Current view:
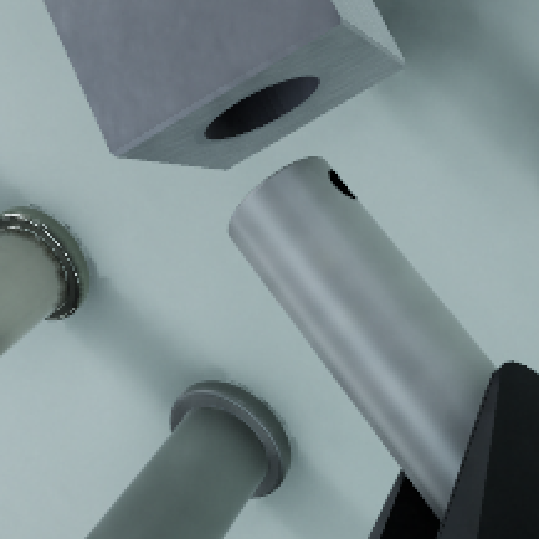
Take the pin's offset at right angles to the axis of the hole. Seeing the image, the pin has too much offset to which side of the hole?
The left
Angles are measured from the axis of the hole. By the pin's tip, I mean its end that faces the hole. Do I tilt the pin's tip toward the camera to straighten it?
Yes.
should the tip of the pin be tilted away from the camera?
no
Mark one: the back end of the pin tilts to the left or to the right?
right
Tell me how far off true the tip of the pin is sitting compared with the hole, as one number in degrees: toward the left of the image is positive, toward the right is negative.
11.6°
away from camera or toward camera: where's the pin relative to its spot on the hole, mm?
away from camera, 2.5 mm
